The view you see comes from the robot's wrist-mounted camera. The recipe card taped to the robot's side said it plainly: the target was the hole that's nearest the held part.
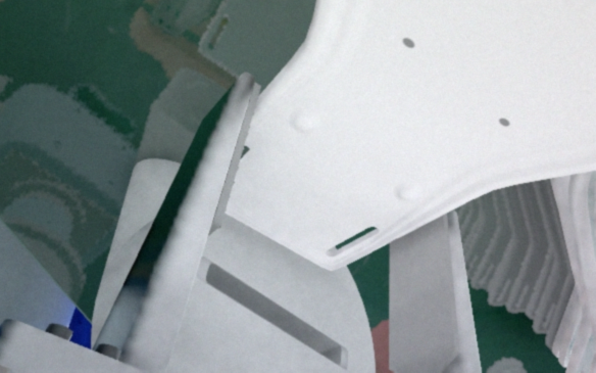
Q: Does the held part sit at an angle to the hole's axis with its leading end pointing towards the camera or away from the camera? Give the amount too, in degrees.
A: away, 5°
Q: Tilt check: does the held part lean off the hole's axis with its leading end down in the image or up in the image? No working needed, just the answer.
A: down
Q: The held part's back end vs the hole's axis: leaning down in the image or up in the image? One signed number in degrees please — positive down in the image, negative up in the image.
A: -4
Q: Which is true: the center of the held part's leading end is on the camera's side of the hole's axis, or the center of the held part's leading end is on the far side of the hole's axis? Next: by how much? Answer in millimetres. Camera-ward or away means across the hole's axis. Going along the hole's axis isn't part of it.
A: camera's side, 4.7 mm
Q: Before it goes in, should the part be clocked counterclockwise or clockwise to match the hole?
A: clockwise
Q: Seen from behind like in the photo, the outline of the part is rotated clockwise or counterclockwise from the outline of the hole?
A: counterclockwise
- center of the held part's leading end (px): (262,227)
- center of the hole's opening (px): (279,316)
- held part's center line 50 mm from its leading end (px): (358,156)
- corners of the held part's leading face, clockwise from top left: (189,177), (330,258), (329,272), (184,191)
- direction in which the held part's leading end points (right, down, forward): [-0.58, 0.50, 0.64]
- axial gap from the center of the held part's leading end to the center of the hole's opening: 15.4 mm
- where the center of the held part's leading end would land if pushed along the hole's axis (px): (236,243)
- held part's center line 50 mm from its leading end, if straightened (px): (372,164)
